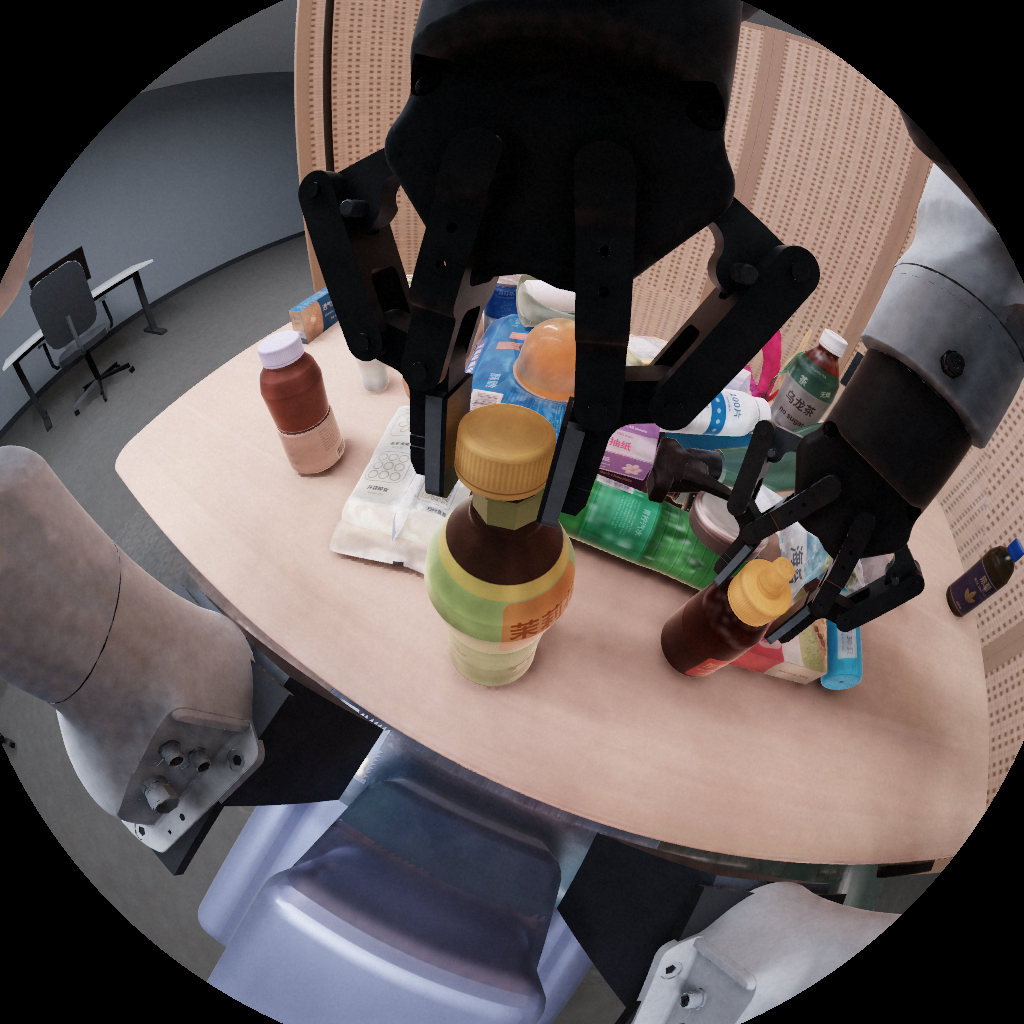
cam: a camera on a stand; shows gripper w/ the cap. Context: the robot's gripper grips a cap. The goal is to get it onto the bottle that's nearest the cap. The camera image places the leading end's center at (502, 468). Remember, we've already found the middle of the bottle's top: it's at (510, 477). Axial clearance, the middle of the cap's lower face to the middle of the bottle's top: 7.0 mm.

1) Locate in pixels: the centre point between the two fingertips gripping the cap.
(499, 480)

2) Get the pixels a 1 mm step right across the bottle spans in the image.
2.9

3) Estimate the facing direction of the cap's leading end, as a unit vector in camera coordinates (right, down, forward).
[-0.11, 0.67, 0.74]

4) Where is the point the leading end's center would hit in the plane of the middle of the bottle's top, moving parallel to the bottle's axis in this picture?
(501, 482)

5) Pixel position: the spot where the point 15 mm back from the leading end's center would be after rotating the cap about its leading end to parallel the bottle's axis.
(505, 433)

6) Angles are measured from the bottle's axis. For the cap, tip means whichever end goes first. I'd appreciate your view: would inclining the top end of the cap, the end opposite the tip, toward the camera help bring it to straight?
Yes

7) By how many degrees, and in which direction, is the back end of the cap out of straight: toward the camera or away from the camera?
4°, away from the camera

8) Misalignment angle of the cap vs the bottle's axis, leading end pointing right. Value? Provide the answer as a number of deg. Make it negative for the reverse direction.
-2

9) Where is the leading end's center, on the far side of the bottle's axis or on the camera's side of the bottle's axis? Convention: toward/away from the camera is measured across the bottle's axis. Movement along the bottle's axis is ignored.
Camera's side

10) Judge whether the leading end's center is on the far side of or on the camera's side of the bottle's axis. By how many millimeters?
Camera's side, 3 mm
